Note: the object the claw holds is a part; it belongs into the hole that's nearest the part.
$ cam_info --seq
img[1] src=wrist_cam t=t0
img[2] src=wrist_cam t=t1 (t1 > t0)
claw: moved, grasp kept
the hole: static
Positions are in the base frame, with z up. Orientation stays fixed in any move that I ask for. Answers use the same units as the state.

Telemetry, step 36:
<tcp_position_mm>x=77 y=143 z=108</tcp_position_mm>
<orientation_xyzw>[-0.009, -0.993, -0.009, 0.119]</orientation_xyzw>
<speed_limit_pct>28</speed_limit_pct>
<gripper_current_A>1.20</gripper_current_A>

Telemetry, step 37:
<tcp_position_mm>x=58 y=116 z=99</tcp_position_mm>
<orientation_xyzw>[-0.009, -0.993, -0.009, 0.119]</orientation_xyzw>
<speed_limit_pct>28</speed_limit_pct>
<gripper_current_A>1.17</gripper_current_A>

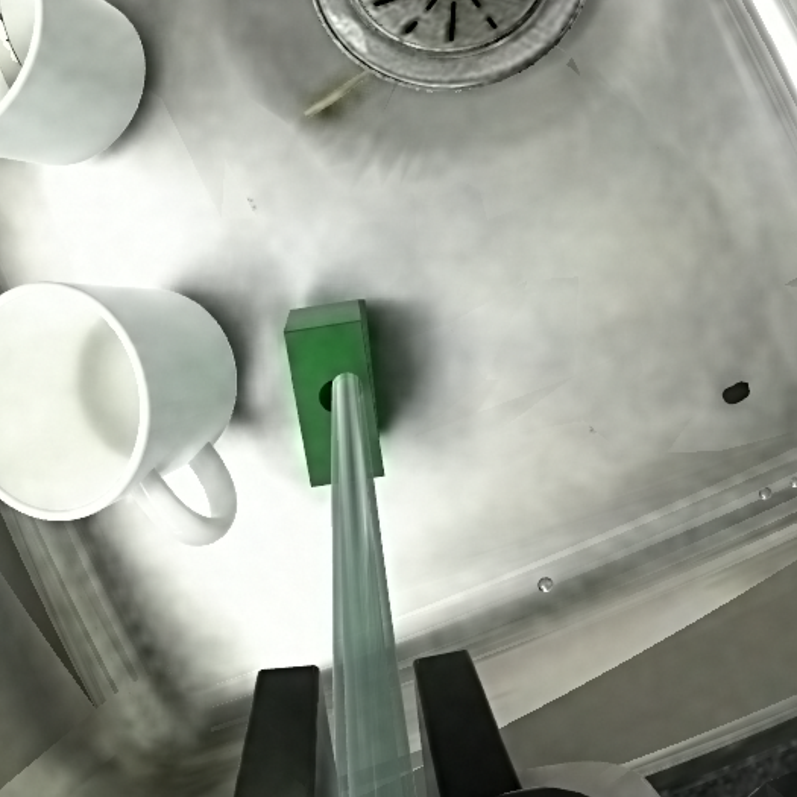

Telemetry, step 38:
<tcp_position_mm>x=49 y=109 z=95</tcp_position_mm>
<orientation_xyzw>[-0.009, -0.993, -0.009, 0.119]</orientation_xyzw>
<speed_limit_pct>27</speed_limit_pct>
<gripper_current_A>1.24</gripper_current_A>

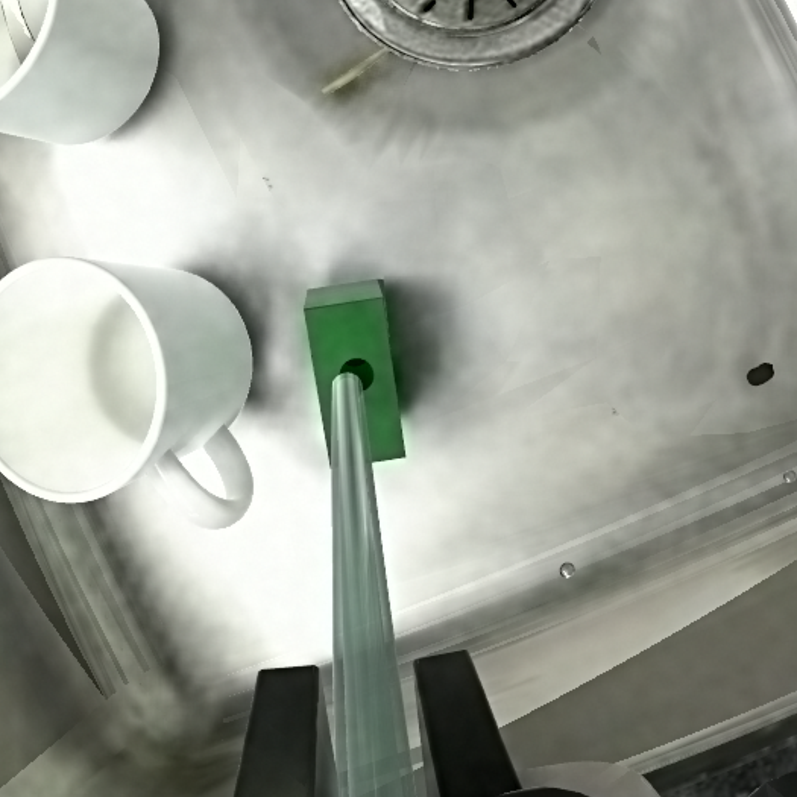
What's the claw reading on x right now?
49

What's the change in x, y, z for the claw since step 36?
x=-28 y=-34 z=-13

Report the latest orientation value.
[-0.009, -0.993, -0.009, 0.119]
